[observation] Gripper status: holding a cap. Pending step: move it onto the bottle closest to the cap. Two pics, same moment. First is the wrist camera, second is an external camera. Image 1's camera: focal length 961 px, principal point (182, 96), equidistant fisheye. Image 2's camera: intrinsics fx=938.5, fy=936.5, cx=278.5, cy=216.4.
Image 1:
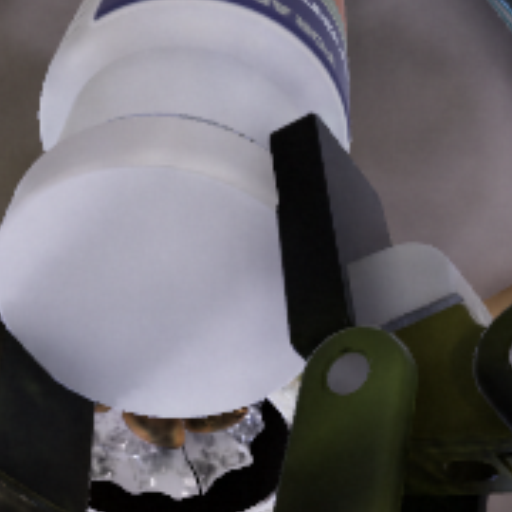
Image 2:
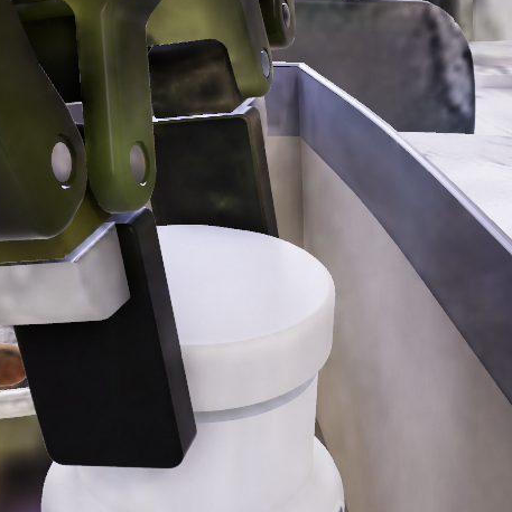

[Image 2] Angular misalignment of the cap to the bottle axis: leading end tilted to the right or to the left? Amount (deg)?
0°
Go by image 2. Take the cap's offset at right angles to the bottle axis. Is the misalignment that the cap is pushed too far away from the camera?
Yes
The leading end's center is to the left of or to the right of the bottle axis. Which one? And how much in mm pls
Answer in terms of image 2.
0.8 mm left
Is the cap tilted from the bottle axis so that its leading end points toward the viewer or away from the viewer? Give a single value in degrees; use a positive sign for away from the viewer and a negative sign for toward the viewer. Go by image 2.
1
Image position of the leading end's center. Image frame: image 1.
(166, 256)
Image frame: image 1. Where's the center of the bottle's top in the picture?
(171, 234)
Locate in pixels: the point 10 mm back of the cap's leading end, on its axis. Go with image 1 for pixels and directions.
(157, 302)
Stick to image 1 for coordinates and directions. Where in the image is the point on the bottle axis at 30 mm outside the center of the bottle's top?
(137, 387)
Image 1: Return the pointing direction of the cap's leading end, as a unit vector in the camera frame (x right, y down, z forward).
[0.11, -0.49, 0.86]
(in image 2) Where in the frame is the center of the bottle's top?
(196, 354)
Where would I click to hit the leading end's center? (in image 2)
(191, 334)
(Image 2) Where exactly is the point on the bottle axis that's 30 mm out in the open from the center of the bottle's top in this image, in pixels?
(198, 184)
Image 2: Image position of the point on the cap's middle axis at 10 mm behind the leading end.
(192, 280)
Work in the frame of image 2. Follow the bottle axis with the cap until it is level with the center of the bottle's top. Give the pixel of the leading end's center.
(191, 350)
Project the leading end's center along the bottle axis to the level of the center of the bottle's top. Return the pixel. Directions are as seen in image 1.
(169, 243)
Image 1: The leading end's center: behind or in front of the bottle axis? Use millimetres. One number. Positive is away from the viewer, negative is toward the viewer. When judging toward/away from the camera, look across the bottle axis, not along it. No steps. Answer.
1.7
